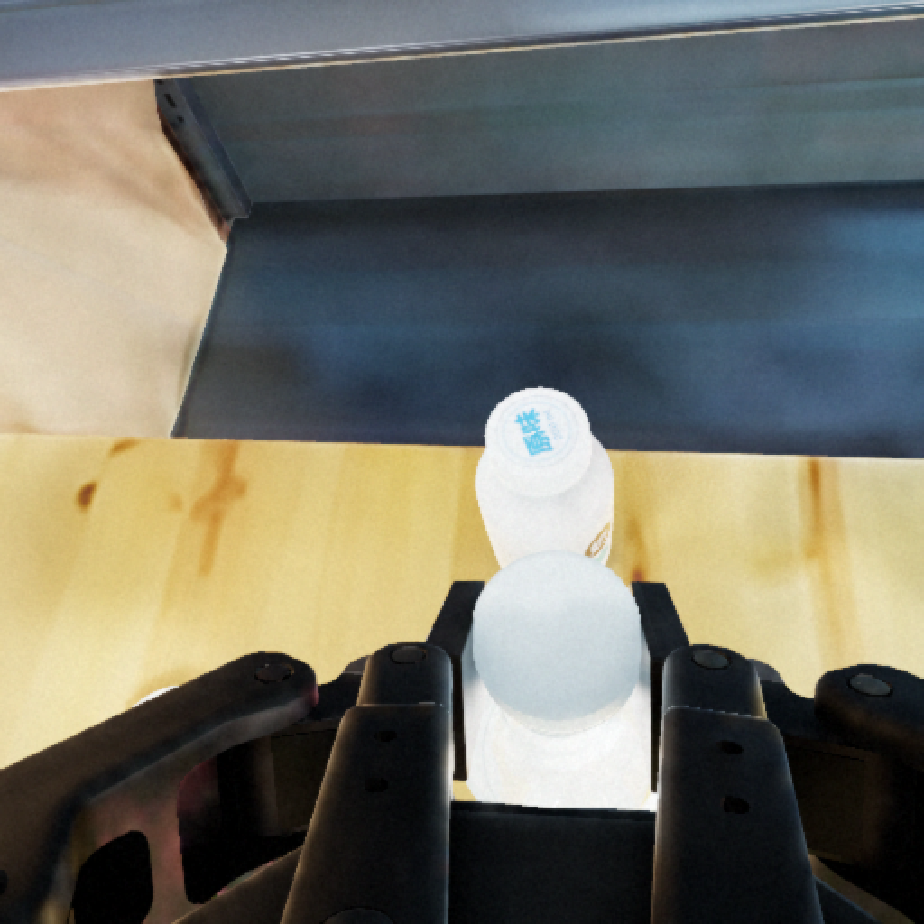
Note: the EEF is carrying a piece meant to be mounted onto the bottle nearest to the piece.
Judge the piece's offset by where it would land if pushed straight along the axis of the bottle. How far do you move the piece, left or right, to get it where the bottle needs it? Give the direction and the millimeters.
2 mm left

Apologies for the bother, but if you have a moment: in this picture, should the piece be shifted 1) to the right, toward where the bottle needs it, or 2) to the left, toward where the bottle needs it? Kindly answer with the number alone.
2

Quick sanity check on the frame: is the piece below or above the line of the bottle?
Above

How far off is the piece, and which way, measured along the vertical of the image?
1 mm toward the top

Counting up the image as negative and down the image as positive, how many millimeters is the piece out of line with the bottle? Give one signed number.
-1 mm
